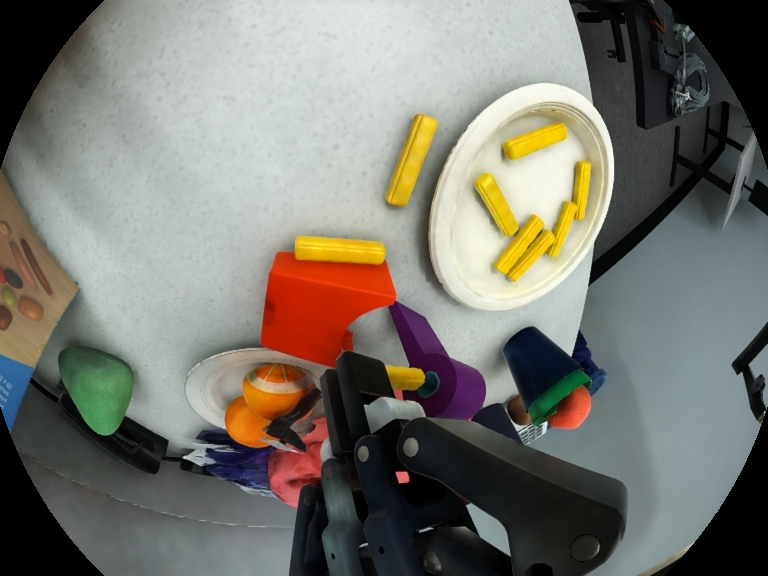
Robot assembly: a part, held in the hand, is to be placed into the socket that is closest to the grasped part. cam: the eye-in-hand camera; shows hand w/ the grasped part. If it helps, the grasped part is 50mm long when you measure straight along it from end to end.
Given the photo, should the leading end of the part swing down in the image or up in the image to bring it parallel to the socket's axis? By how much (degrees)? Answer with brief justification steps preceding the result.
Leading end at (417, 379)
20 mm back along its center line: (394, 378)
If it were straight, that would be at (393, 372)
The difference has a component of 5.8 px down in the image
At about 1.96 px/mm, that's 5.8 / 1.96 = 3.0 mm
Its tail end leans asin(3.0 / 20) = 9° that way, so its leading end points up in the image
Final answer: 9° down
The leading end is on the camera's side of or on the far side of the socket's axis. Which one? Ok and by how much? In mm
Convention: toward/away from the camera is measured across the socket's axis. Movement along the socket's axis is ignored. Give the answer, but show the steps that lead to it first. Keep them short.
Leading end at (417, 379), socket at (427, 384)
Gap along the axis ≈ 8.0 mm
Pushed straight in, it lands at (426, 381)
Its miss has a component of 2.4 px away from the camera
Scale that way ≈ 1.37 px/mm
Offset = 2.4 / 1.37 = 1.8 mm
Final answer: 1.8 mm to the far side
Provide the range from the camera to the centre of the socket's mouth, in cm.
16.2 cm
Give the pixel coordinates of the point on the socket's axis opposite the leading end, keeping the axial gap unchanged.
(419, 382)
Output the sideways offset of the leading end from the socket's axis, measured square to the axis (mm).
2.3
